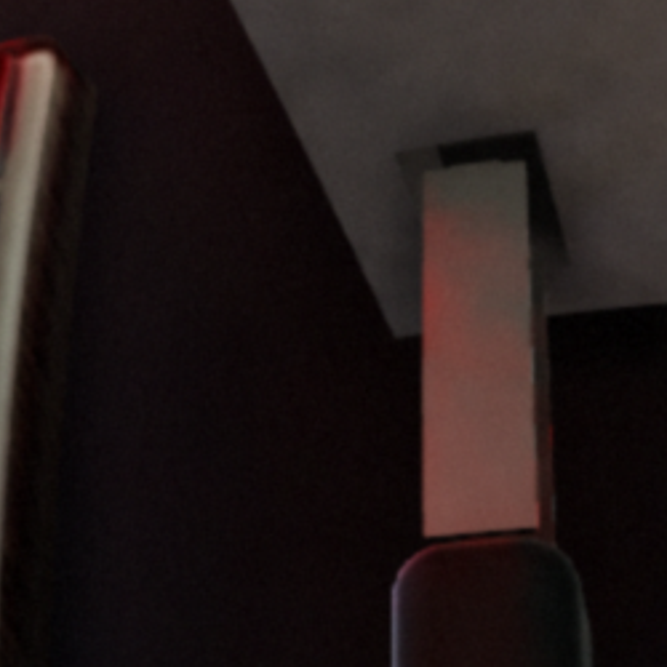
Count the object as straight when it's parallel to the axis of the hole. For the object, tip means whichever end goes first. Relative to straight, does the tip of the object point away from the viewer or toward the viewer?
toward
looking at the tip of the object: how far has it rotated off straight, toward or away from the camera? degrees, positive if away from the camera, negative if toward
-6°
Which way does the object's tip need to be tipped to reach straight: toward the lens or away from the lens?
Away from the lens, by 6°.
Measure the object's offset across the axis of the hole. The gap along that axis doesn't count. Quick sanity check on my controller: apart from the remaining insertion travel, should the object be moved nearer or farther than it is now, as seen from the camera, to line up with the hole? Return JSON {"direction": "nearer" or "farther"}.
{"direction": "farther"}
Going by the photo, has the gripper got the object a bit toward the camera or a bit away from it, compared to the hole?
A bit toward the camera, 2 mm.
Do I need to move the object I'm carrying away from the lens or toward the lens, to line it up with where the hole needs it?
I need to move it away from the lens.
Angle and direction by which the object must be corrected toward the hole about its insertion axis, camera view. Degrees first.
4° counterclockwise
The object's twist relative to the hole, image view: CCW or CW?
CW
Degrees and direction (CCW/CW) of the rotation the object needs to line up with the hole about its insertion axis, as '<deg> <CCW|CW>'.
4 CCW
